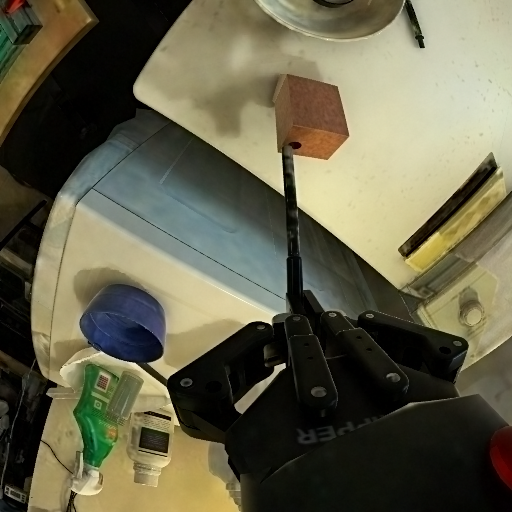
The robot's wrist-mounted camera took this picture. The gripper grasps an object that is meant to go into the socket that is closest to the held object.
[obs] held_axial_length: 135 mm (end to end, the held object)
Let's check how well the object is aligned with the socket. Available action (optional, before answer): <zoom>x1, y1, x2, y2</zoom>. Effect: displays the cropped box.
<zoom>250, 100, 350, 200</zoom>
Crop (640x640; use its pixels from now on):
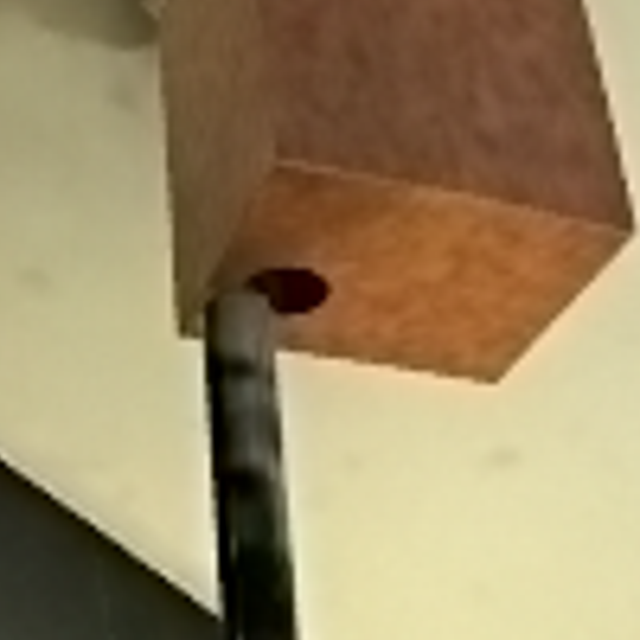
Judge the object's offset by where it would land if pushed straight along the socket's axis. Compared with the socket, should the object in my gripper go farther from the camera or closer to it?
It should go farther from the camera.
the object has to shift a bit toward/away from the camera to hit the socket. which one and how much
away, 4.2 mm
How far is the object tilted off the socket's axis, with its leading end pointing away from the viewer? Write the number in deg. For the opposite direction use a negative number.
0
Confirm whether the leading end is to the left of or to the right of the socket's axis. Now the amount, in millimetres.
left, 6.0 mm
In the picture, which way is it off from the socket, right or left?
left
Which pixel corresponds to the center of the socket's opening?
(284, 292)
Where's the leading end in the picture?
(235, 302)
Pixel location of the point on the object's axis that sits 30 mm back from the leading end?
(254, 526)
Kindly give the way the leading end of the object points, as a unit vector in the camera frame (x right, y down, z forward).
[-0.02, -0.99, 0.16]
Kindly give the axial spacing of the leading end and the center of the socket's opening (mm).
3.9 mm
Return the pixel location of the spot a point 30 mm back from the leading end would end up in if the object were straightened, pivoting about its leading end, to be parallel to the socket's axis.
(250, 526)
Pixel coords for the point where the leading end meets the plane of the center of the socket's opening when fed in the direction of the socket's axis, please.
(233, 276)
